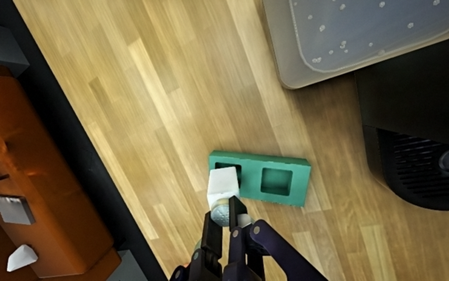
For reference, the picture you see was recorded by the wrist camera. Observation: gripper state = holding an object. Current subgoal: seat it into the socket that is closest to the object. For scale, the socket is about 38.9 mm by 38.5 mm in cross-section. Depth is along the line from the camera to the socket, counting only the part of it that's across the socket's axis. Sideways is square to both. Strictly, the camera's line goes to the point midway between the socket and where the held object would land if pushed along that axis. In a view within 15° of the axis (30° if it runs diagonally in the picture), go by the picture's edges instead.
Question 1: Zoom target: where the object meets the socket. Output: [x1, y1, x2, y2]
[170, 160, 270, 260]
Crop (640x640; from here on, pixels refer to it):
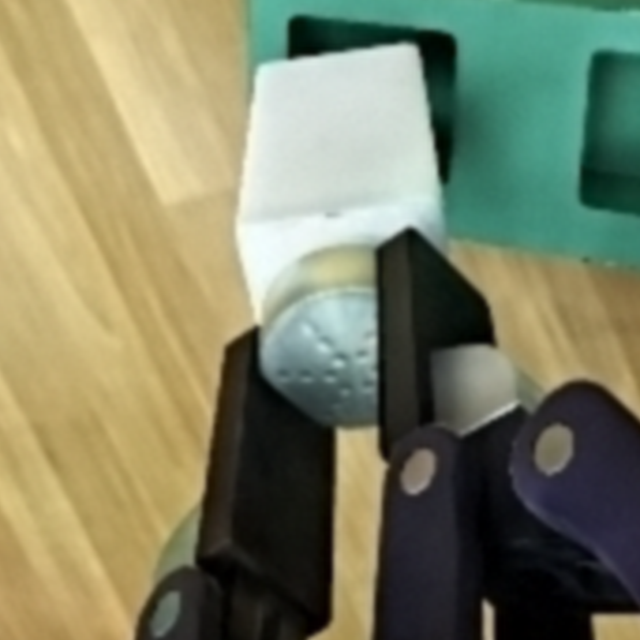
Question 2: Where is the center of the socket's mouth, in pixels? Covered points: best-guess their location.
(368,100)
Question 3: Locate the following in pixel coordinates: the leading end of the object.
(348,115)
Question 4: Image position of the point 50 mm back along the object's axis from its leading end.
(352,289)
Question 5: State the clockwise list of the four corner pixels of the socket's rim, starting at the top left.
(287,13), (457,32), (449,187), (287,163)
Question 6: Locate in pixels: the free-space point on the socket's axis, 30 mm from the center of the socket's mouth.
(336,171)
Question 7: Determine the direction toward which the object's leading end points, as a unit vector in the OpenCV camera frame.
[-0.01, -0.37, 0.93]
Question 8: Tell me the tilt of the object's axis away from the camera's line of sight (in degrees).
36 deg
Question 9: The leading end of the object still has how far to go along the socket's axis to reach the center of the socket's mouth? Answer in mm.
6.8 mm
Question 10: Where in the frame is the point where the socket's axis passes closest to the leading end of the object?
(362,115)
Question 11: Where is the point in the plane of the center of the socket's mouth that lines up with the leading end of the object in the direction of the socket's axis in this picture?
(355,101)
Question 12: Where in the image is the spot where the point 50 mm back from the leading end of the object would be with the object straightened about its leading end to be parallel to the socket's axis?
(281,255)
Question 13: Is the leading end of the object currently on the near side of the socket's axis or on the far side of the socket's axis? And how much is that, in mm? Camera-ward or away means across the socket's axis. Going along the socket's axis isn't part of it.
Far side, 1.7 mm
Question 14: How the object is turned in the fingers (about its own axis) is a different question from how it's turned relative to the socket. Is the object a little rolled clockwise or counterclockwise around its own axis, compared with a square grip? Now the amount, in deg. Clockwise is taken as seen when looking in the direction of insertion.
Clockwise, 31 deg
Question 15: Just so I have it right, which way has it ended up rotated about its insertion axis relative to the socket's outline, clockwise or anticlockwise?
Anticlockwise
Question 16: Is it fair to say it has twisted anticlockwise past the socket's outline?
Yes
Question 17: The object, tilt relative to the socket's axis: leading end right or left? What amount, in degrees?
Left, 16 deg
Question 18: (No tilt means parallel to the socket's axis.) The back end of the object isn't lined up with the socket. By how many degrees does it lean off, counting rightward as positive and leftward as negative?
+16°
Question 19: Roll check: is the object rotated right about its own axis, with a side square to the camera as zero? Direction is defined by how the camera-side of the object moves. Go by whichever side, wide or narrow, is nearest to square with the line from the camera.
No
